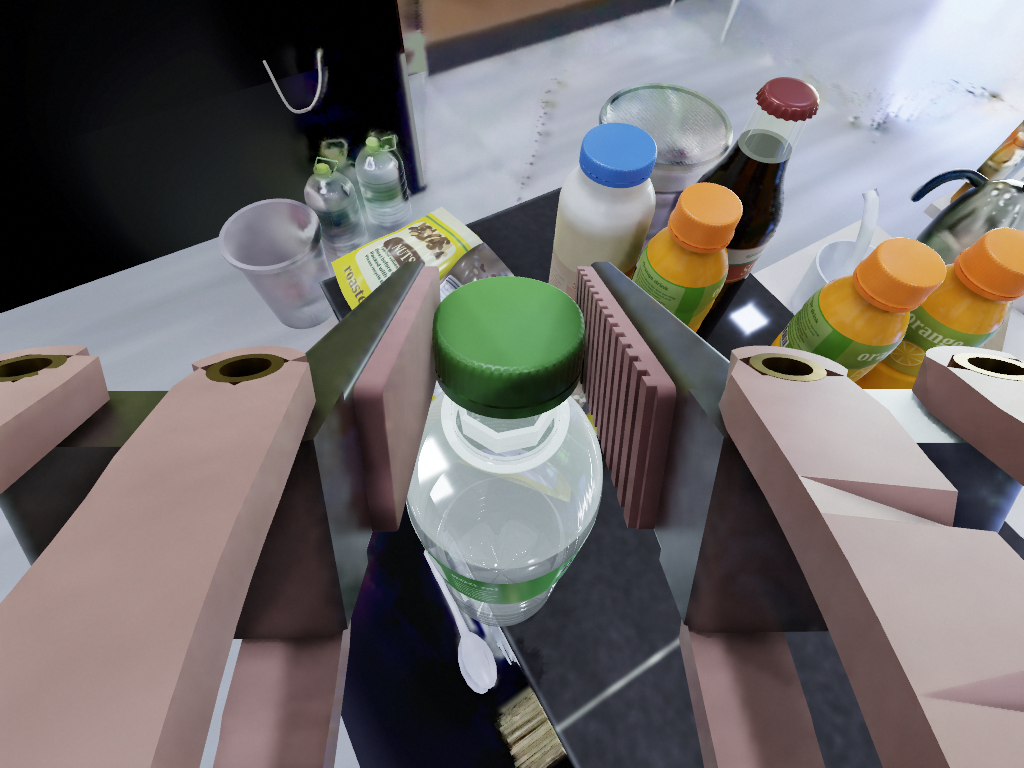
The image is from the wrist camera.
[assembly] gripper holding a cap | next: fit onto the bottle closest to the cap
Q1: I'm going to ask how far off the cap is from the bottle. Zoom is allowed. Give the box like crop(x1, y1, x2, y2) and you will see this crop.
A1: crop(370, 220, 660, 510)
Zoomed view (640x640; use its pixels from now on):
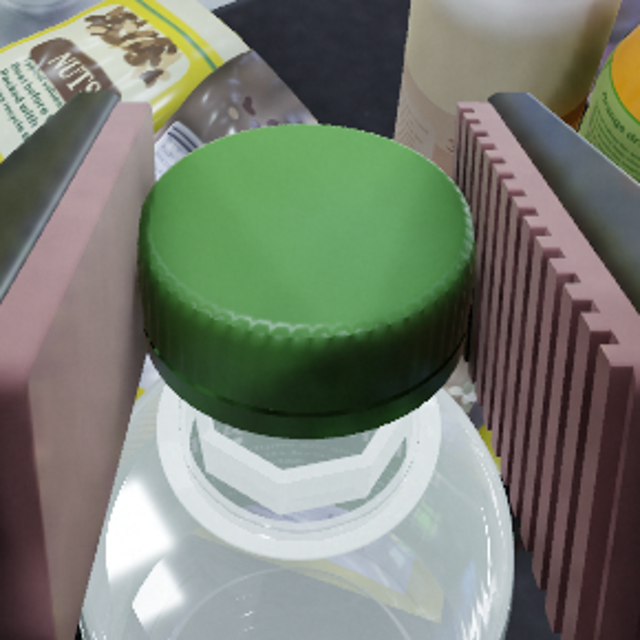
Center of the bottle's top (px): [300, 377]
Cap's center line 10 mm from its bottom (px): [306, 230]
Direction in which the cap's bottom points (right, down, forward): [-0.02, 0.70, 0.72]
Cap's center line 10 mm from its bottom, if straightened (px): [307, 253]
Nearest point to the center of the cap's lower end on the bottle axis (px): [303, 299]
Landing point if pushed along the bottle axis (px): [302, 393]
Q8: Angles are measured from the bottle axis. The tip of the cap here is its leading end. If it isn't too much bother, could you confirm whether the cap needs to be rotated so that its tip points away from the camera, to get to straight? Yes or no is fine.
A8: Yes
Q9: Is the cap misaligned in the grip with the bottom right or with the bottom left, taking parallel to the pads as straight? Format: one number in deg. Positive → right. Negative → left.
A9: 0
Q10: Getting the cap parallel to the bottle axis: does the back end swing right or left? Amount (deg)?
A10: Right, 1°
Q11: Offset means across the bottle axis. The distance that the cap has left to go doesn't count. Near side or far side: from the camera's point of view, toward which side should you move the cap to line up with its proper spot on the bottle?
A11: Far side
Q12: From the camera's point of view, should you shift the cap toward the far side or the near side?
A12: The far side
